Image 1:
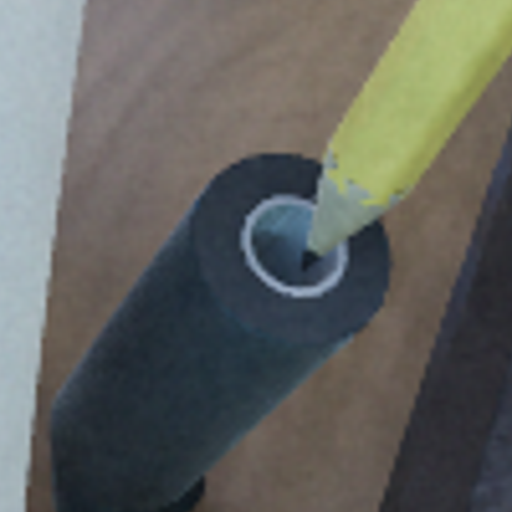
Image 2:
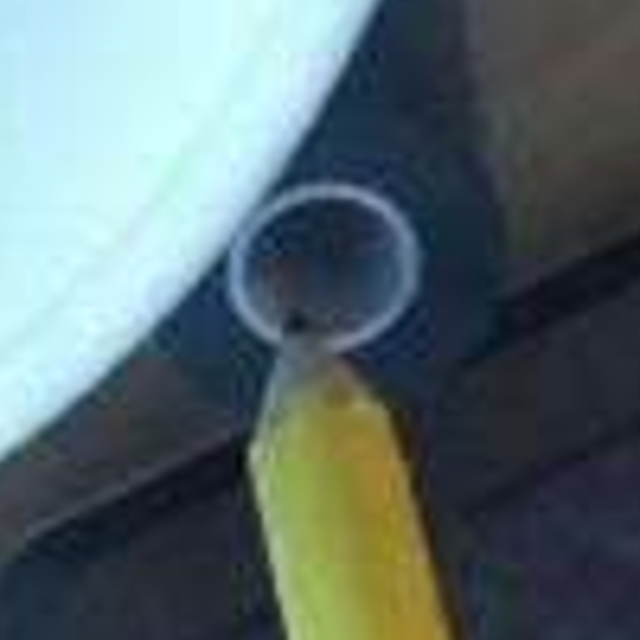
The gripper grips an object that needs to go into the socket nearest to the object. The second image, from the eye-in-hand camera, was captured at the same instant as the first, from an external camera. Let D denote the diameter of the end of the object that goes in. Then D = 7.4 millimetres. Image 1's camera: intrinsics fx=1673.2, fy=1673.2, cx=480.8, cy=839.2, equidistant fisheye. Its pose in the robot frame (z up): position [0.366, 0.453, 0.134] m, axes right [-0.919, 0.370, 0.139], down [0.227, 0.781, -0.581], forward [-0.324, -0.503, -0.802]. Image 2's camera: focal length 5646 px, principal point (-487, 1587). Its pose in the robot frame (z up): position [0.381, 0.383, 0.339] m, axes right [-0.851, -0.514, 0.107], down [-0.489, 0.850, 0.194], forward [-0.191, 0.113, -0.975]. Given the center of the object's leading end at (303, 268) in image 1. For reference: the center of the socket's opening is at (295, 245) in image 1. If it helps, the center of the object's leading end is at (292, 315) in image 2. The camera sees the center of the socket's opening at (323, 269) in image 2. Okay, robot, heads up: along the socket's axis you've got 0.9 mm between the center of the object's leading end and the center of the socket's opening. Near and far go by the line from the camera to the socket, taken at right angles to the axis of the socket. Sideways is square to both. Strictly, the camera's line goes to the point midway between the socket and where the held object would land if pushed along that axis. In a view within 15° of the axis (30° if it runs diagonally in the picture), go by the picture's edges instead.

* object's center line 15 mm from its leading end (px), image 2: (323, 446)
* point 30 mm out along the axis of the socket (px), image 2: (363, 605)
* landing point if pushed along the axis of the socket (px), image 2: (291, 305)
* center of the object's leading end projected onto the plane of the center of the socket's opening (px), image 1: (299, 272)
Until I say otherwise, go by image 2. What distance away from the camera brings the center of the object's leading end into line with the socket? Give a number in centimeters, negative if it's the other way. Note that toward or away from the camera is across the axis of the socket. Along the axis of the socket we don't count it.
-0.19
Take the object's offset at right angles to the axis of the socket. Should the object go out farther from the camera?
No
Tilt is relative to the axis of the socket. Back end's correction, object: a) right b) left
b
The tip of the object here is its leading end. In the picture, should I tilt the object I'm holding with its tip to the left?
No
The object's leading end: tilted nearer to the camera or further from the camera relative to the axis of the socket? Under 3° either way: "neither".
further
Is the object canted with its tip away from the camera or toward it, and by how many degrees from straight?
Tip away from the camera, 6°
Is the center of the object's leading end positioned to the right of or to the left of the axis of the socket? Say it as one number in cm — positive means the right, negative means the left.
-0.18
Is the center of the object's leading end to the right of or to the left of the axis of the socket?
left
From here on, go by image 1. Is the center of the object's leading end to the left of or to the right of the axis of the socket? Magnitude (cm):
0.19 cm right
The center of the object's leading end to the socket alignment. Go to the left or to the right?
left
